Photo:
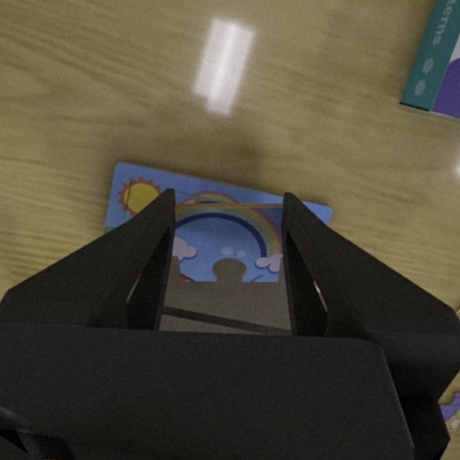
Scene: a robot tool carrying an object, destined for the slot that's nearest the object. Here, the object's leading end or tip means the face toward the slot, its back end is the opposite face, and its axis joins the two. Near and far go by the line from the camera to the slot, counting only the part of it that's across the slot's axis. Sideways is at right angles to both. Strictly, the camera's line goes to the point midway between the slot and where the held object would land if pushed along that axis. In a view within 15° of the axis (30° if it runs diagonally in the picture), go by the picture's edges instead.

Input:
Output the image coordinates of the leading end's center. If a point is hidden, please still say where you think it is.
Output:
(229, 279)

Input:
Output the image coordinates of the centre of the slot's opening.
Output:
(225, 321)

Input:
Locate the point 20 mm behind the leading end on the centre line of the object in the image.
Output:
(229, 247)

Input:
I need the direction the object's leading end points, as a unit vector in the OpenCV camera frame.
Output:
[0.03, 0.84, 0.55]

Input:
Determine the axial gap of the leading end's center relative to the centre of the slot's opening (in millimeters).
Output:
26.0

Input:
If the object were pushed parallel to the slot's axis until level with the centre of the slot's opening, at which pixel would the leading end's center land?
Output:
(214, 314)

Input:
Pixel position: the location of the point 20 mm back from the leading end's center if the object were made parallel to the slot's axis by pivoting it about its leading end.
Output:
(242, 248)

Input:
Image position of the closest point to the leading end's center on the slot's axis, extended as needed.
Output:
(240, 287)

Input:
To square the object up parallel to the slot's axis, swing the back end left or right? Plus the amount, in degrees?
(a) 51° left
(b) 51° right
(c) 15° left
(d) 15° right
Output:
d

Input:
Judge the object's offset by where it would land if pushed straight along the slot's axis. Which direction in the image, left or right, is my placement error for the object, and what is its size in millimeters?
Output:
Left, 5.8 mm

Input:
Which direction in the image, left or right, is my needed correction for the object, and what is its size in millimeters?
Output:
Right, 5.8 mm

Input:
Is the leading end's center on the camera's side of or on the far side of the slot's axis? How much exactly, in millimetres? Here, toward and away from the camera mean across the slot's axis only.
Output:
1.3 mm to the far side

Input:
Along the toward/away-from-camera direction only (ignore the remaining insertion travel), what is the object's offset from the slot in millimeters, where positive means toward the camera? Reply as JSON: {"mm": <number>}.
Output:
{"mm": -1.3}
